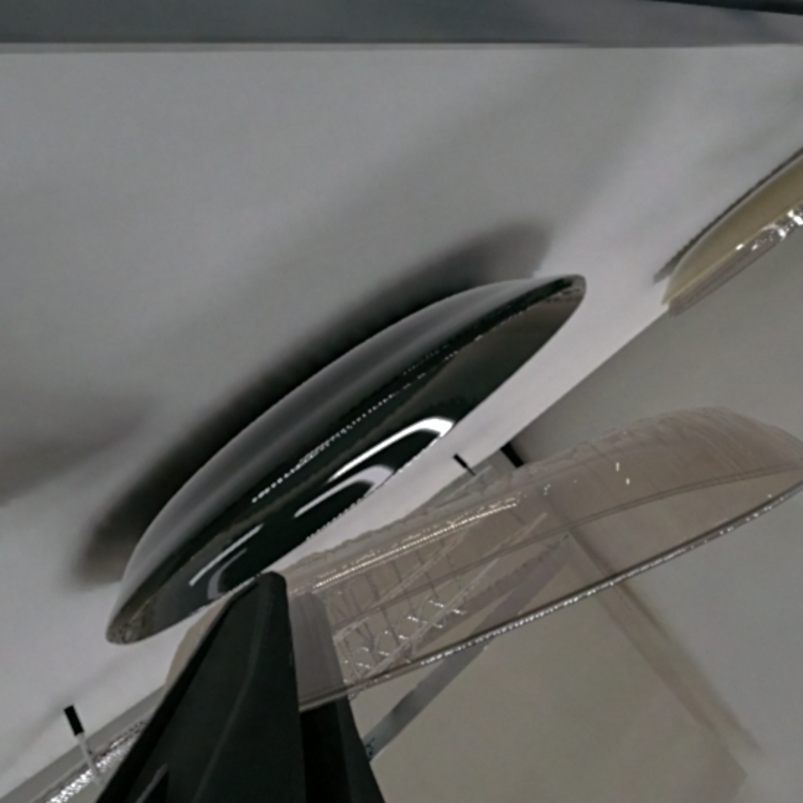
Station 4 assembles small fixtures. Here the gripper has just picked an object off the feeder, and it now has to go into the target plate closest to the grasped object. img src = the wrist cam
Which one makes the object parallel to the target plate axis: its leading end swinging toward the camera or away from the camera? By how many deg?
away, 1 deg

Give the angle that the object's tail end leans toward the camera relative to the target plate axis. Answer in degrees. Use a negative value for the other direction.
-1

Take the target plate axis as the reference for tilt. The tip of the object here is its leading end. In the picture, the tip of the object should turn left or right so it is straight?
left

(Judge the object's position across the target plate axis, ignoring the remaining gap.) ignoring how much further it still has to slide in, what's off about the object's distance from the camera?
it's too close
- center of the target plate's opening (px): (362, 468)
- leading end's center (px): (440, 503)
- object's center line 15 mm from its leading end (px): (465, 562)
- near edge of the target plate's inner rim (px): (329, 438)
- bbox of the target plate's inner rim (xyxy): [125, 290, 579, 635]
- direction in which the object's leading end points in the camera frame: [-0.38, -0.91, 0.14]
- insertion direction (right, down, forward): [-0.60, -0.78, 0.15]
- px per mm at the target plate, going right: 3.7
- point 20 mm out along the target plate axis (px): (407, 527)
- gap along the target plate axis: 21.1 mm
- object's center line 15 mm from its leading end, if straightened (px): (479, 554)
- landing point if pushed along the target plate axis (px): (386, 432)
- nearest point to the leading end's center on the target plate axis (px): (409, 530)
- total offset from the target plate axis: 31.4 mm
